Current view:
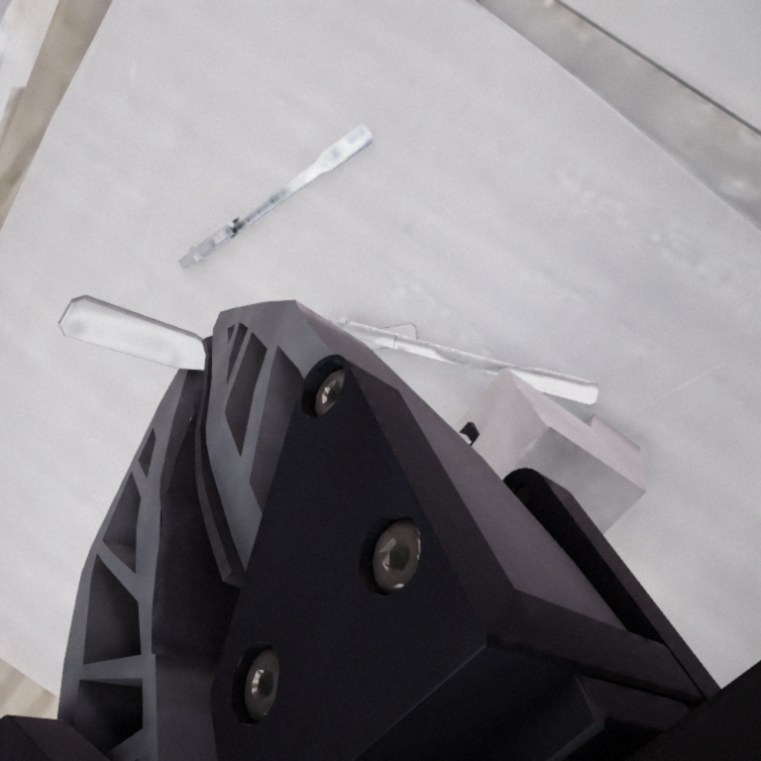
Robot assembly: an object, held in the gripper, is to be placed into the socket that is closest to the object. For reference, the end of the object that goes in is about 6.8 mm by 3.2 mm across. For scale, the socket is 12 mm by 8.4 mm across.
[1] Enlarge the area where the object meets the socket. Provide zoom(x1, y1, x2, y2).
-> zoom(400, 400, 500, 500)
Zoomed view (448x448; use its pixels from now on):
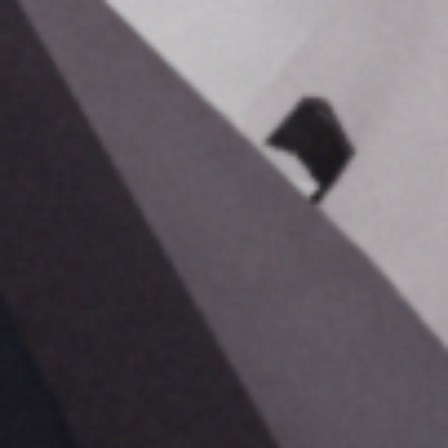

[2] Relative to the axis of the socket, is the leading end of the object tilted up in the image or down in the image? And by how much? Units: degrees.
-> 9° up

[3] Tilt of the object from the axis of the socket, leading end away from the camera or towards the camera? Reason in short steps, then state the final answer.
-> If it were straight, the object would be seen about 59° from end-on
It's seen about 38° from end-on
Its rear end leans 59 - 38 = 21° towards the camera, so its leading end points away from the camera
=> away

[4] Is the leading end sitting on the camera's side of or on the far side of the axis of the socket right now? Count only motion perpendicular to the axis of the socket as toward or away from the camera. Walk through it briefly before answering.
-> Leading end at (286, 193), socket at (268, 197)
Gap along the axis ≈ 2.9 mm
Pushed straight in, it lands at (322, 215)
Its miss has a component of 56.0 px towards the camera
Scale that way ≈ 8.69 px/mm
Offset = 56.0 / 8.69 = 6.4 mm
=> camera's side

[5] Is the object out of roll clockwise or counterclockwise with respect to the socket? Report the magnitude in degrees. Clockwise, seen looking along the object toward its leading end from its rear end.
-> 2° clockwise

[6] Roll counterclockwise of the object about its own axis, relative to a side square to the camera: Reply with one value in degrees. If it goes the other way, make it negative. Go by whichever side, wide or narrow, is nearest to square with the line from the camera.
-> -30

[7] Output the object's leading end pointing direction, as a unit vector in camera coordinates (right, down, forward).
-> [0.68, 0.26, 0.69]

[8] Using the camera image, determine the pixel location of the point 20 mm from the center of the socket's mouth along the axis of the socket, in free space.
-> (16, 42)
